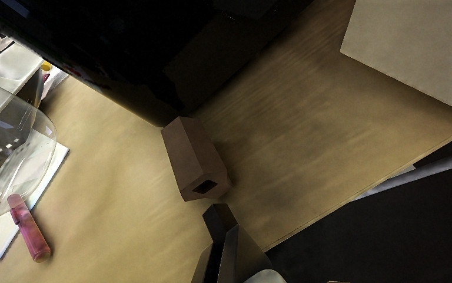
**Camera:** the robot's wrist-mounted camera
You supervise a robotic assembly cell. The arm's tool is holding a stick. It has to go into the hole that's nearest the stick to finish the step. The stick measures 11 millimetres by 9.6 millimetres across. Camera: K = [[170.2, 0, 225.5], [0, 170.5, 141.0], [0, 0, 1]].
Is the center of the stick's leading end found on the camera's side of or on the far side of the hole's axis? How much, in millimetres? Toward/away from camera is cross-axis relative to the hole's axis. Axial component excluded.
Far side, 0.1 mm

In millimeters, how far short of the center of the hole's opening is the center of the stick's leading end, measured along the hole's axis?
12.2 mm

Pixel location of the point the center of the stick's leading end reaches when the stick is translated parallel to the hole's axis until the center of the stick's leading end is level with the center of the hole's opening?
[205, 187]

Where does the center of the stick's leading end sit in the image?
[214, 208]

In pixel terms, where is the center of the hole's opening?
[205, 187]

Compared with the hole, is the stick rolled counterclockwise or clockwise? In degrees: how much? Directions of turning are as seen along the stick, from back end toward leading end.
Counterclockwise, 17°

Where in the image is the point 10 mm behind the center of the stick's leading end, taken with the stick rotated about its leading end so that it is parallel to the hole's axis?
[222, 228]

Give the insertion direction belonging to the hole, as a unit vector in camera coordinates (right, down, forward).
[-0.43, -0.71, 0.56]

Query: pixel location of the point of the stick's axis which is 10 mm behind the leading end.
[223, 227]

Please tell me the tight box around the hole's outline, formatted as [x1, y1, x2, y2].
[191, 179, 218, 194]

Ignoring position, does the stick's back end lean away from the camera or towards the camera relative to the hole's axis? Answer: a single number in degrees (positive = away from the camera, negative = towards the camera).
-4
